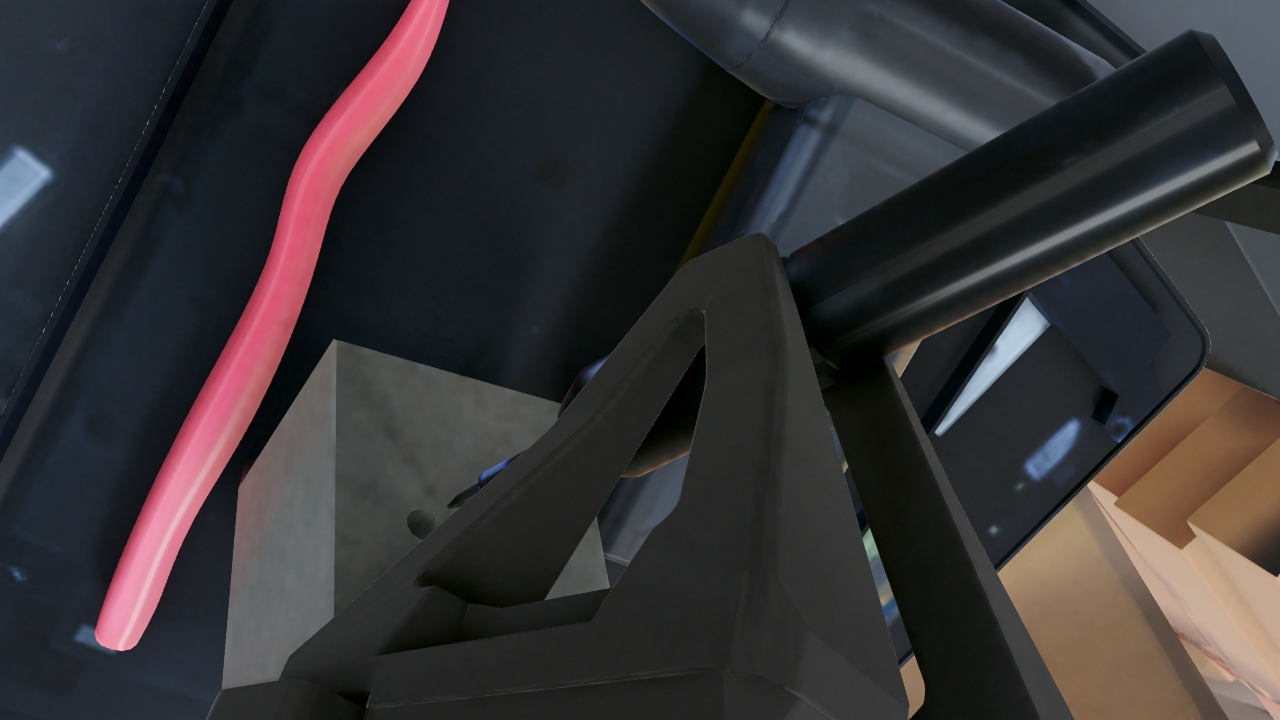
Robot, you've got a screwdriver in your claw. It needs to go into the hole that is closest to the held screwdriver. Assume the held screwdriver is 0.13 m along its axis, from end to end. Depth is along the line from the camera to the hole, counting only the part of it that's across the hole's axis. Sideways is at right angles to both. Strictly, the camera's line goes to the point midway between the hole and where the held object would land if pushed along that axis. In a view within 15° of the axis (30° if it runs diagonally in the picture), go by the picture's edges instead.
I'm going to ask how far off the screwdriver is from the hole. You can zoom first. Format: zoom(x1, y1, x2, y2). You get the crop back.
zoom(400, 450, 530, 580)
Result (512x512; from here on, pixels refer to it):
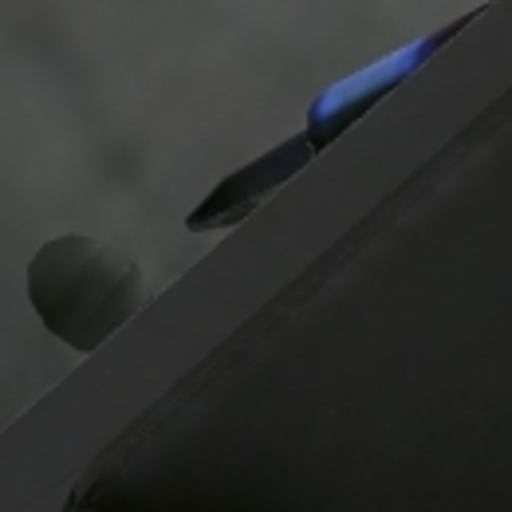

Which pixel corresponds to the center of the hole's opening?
(92, 295)

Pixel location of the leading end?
(192, 224)

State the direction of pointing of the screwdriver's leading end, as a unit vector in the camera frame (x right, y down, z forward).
[-0.76, 0.42, 0.49]

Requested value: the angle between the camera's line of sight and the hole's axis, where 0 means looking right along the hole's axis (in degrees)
42°

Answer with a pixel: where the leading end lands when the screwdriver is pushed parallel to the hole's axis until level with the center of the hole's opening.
(176, 242)

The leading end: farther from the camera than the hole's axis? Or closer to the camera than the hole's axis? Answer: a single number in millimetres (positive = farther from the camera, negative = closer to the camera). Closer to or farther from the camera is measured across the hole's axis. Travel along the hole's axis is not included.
5.4

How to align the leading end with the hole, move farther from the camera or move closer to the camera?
Closer

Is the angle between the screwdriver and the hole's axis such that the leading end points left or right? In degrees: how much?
Left, 16°

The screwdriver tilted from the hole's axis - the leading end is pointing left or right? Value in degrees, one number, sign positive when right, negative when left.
-16
